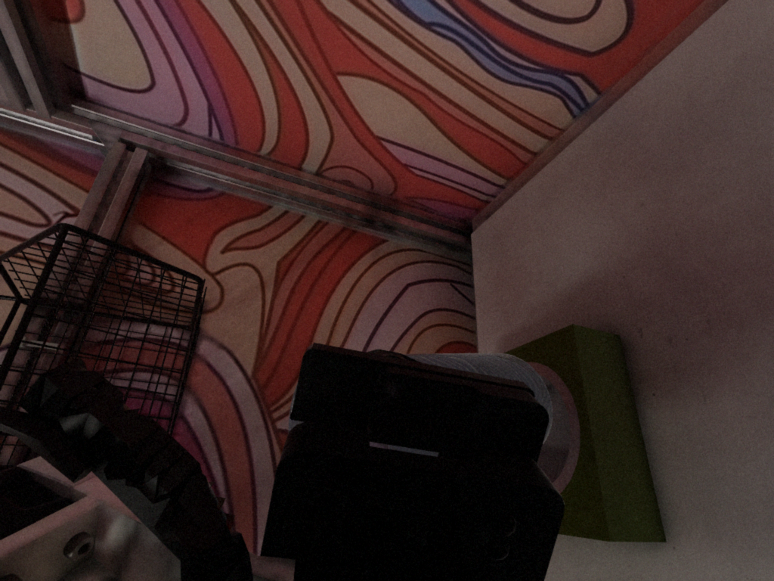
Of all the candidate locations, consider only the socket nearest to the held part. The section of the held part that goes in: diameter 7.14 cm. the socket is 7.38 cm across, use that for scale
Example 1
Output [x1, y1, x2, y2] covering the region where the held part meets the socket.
[370, 260, 670, 560]
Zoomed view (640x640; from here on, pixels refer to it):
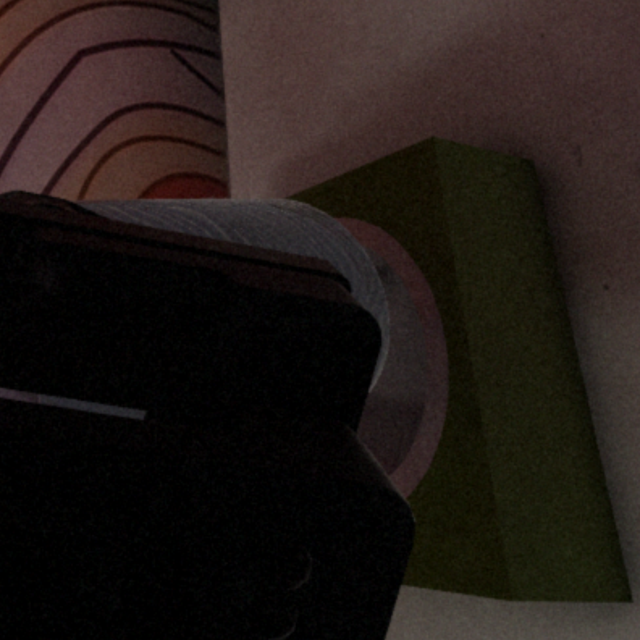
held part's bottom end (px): [288, 305]
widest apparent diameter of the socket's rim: 253 px
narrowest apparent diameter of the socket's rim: 165 px
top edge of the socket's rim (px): [338, 239]
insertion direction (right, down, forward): [0.92, 0.21, 0.33]
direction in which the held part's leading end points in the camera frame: [0.74, 0.04, 0.67]
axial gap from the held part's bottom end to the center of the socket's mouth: 13.6 mm
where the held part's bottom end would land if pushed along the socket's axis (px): [323, 310]

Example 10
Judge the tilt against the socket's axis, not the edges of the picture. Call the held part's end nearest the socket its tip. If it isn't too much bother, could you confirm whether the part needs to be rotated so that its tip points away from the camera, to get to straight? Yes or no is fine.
No

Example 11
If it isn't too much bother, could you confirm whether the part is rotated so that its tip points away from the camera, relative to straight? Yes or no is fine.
Yes

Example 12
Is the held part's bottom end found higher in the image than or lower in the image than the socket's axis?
higher

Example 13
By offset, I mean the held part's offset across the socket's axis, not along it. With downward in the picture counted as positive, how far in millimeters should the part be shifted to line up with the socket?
+14.3 mm

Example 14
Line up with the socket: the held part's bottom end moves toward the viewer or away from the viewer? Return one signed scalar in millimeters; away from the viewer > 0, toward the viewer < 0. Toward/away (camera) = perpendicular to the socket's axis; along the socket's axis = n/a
-5.9

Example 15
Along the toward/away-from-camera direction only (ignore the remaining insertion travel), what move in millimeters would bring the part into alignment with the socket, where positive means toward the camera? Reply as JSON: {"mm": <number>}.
{"mm": 5.9}
